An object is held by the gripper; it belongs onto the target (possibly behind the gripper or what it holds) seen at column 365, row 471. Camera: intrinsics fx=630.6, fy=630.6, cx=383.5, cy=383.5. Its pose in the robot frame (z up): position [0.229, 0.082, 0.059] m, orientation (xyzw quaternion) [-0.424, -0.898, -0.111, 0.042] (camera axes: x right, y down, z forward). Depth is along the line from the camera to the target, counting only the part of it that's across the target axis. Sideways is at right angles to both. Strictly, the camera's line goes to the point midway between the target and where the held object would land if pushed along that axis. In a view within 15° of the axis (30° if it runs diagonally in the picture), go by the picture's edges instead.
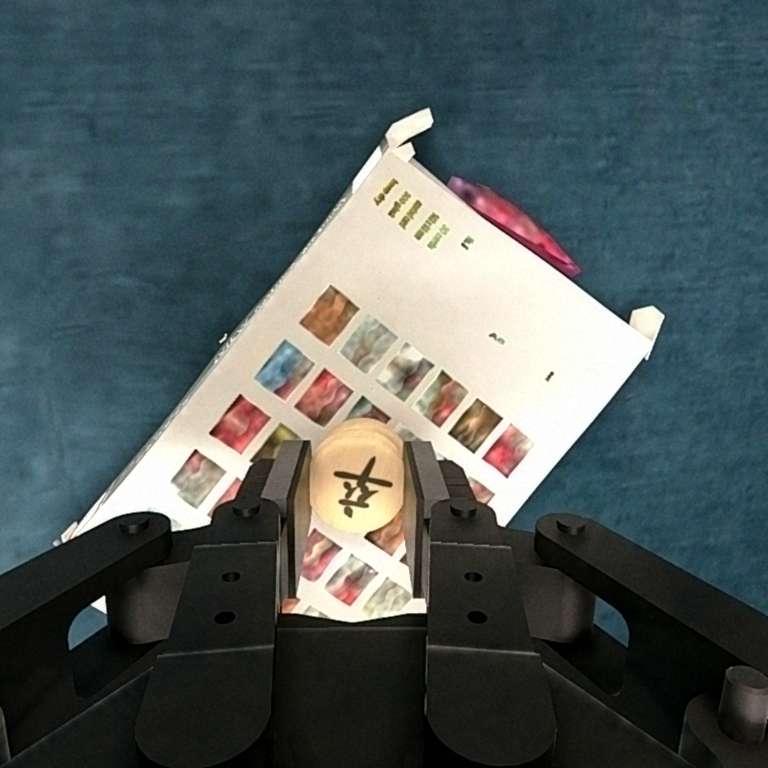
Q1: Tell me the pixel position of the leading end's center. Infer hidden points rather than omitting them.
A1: [357, 473]
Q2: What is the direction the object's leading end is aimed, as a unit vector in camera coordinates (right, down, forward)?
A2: [-0.03, -0.18, 0.98]
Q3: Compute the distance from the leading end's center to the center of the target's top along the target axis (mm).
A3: 1.8
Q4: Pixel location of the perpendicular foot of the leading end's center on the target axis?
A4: [366, 473]
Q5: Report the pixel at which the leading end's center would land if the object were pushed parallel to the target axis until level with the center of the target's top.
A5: [356, 471]
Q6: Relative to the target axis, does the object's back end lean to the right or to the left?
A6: Left
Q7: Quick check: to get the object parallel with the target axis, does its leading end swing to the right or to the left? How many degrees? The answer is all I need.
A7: 8 deg left
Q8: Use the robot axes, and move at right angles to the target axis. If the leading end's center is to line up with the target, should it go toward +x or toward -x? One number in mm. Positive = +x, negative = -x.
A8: -1.6
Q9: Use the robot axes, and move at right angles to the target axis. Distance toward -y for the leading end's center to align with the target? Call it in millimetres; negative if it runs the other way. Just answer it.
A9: -1.8
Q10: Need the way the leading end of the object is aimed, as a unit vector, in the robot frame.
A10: [-0.10, 0.10, -0.99]
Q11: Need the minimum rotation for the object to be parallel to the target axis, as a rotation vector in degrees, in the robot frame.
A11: [-6, -6, 0]
